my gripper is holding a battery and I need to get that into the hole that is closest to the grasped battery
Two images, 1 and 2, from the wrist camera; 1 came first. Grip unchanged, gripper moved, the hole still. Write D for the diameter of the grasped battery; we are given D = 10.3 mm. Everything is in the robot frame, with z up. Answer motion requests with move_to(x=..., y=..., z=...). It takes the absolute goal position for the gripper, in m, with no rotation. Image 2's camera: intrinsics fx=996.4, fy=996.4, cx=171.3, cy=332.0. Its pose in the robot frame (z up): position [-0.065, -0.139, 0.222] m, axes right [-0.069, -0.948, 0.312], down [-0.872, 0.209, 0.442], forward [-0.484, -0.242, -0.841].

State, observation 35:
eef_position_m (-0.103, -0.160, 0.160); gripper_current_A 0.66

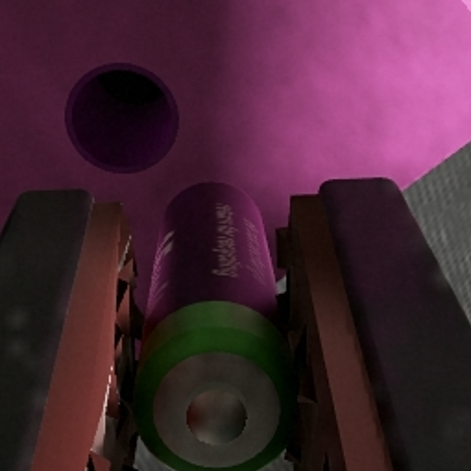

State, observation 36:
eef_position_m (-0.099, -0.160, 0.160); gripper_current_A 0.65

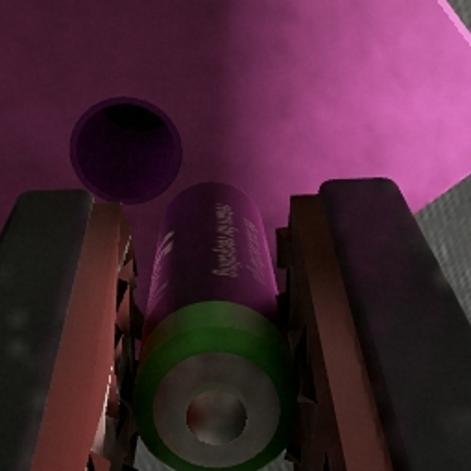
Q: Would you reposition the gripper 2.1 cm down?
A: move_to(x=-0.099, y=-0.160, z=0.139)
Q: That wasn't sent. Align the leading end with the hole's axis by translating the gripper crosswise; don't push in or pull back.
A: move_to(x=-0.102, y=-0.149, z=0.156)
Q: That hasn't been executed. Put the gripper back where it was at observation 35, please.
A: move_to(x=-0.103, y=-0.160, z=0.160)
